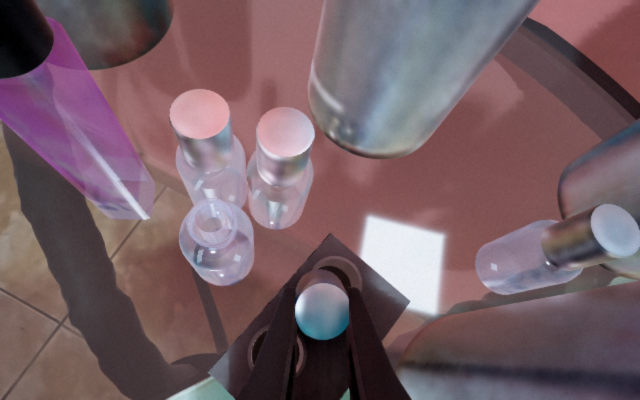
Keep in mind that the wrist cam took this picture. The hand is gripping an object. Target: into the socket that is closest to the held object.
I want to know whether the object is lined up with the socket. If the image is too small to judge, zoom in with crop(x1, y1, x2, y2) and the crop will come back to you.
crop(250, 230, 410, 390)
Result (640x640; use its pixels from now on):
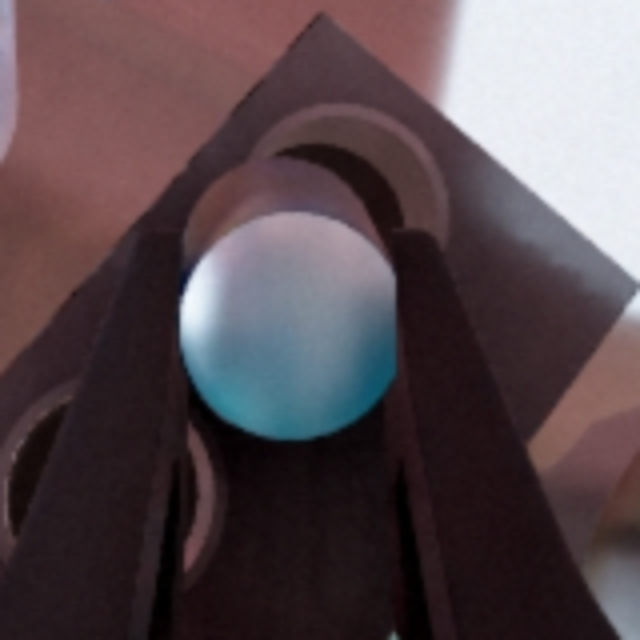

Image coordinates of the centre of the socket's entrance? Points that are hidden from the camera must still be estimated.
(343, 211)

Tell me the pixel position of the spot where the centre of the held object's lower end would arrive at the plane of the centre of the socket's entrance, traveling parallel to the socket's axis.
(271, 260)

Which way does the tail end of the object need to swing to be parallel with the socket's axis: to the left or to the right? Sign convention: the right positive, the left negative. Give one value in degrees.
+5

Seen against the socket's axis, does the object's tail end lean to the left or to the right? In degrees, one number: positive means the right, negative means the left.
-5

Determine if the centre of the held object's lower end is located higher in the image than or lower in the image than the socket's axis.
lower

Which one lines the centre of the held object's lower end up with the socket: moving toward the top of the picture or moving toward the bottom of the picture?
up

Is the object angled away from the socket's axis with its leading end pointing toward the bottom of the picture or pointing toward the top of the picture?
up

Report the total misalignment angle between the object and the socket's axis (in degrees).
21°
